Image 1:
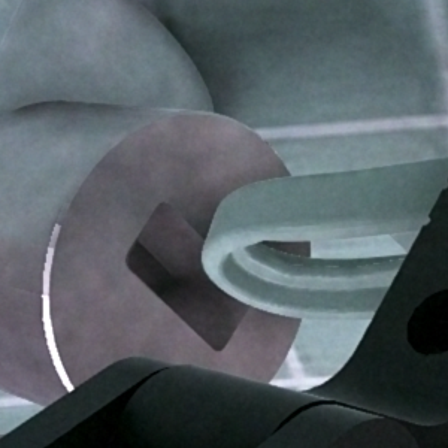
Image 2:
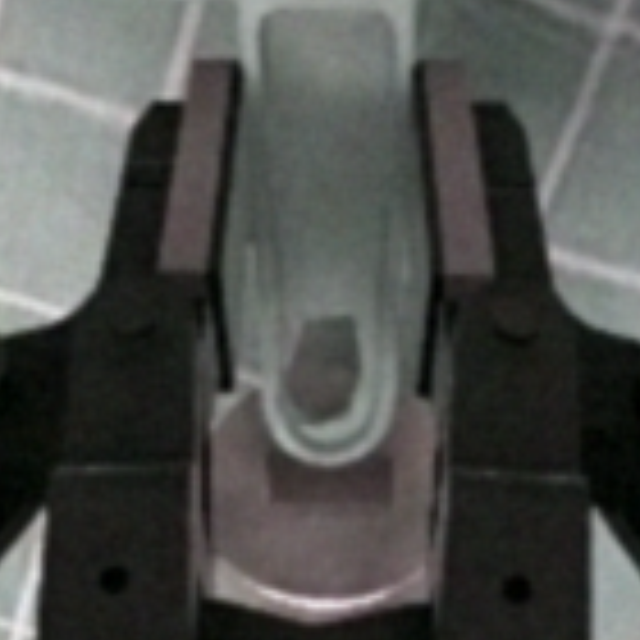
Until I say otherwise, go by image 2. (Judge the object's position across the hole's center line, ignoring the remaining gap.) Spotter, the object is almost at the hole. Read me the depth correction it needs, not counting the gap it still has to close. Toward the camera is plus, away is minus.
+3.5 mm
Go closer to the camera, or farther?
Closer.
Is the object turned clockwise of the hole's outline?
No.
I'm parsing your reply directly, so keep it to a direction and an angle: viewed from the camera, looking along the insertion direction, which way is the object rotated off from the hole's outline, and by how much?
counterclockwise 2°
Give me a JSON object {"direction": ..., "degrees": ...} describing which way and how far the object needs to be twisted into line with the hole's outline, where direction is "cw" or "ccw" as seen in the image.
{"direction": "cw", "degrees": 2}
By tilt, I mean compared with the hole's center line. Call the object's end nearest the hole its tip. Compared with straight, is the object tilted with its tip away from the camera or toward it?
It's tilted with its tip toward the camera.
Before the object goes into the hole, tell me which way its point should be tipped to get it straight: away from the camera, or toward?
Away
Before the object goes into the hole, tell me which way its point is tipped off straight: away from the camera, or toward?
Toward
